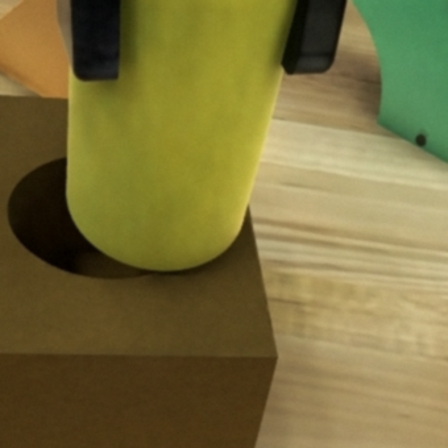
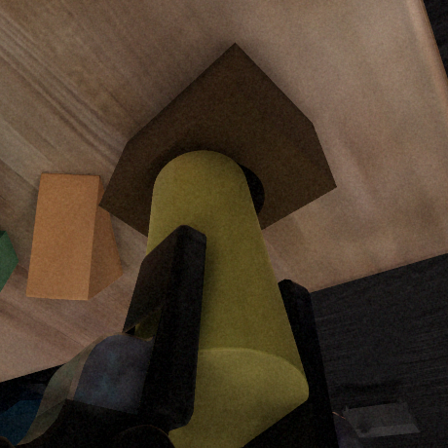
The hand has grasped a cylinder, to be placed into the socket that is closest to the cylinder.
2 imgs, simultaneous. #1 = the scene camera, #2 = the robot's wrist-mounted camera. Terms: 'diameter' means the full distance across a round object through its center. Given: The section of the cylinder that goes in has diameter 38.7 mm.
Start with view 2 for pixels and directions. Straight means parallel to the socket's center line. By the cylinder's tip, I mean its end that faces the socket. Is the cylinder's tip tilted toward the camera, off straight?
No.
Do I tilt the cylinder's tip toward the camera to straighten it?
Yes.
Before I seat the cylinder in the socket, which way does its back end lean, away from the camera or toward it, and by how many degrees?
Toward the camera, by 9 degrees.
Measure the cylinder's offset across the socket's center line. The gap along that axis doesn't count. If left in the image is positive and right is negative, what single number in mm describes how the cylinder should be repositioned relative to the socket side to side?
-7 mm
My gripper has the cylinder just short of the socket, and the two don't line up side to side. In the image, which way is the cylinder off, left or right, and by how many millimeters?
Left, 7 mm
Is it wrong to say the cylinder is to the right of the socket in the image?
Yes
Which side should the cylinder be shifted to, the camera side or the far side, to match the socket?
The far side, 8 mm.
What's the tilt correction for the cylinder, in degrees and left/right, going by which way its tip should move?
7° right
